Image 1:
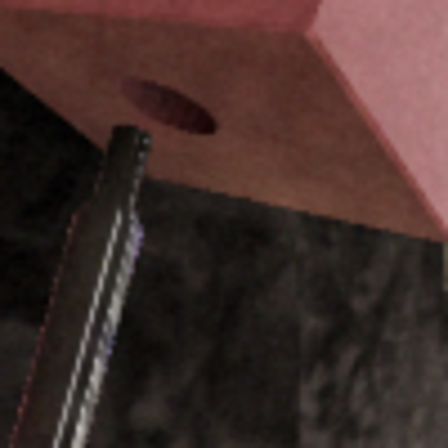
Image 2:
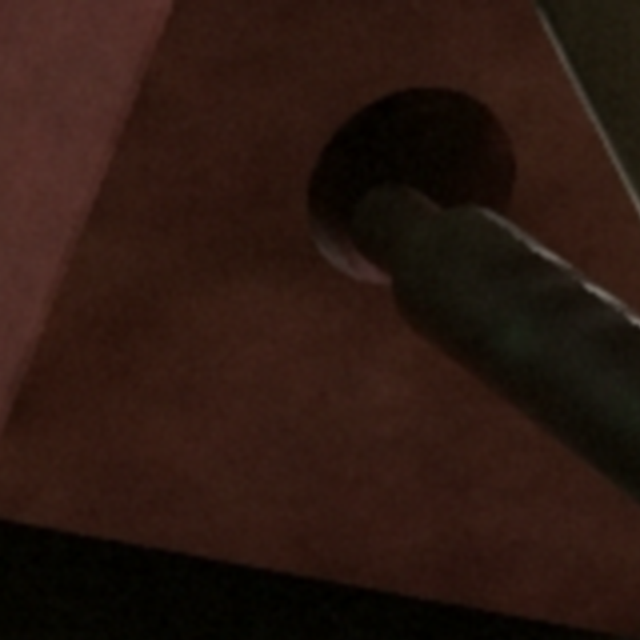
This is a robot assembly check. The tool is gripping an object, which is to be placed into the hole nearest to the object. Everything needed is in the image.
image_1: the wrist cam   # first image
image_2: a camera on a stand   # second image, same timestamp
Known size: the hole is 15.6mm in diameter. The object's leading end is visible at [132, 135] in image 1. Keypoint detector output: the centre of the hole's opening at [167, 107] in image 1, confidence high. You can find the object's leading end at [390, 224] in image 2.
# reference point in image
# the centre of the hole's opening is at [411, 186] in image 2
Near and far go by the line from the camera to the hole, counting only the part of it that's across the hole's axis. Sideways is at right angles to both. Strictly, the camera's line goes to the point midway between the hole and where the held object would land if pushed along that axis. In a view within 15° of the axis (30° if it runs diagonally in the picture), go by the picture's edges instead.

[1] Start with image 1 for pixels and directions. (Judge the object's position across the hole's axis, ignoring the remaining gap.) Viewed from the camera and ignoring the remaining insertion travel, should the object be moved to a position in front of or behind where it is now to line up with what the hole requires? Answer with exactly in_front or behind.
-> behind
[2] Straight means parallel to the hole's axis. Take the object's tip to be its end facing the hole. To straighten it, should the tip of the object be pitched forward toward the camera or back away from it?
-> The tip should be pitched forward toward the camera.
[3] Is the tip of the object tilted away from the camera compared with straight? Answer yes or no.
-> yes
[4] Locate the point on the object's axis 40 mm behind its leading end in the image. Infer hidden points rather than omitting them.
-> [57, 409]
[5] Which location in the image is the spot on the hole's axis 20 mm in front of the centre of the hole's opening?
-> [111, 241]
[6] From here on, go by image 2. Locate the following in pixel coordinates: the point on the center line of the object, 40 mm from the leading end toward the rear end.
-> [611, 388]
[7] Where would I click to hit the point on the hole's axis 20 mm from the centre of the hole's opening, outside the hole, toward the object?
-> [509, 319]
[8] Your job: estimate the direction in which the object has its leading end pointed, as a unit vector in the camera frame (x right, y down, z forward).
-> [-0.38, -0.32, 0.87]
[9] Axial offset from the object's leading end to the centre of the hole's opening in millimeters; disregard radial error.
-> 6.0 mm
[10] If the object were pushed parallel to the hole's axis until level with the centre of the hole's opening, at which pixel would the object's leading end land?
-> [361, 184]
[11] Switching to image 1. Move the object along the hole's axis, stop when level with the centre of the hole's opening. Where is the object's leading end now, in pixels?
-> [149, 93]
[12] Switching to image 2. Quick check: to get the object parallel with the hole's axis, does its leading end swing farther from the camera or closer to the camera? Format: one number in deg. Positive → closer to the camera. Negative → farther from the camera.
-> 9
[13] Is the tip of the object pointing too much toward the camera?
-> No
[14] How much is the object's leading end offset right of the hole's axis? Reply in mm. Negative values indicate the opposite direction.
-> -2.8
